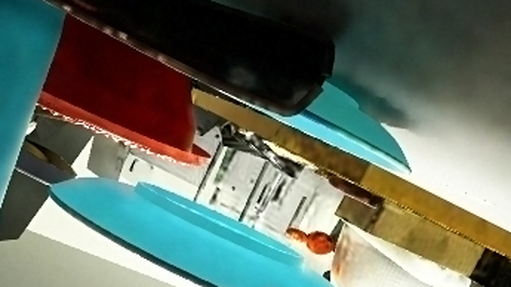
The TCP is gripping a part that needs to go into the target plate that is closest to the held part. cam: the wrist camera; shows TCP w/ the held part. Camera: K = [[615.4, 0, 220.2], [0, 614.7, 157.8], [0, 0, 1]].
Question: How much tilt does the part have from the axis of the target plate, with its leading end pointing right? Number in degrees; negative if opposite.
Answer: -1
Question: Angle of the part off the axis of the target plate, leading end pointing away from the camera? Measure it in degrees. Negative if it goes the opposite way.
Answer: 5
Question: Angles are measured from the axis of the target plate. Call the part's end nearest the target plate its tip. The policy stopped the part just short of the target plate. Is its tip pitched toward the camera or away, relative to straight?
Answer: Its tip is pitched away from the camera.
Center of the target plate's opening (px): [262, 105]
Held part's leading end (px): [222, 218]
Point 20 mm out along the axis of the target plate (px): [234, 162]
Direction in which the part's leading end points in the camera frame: [0.42, -0.91, 0.03]
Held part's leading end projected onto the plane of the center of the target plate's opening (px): [275, 109]
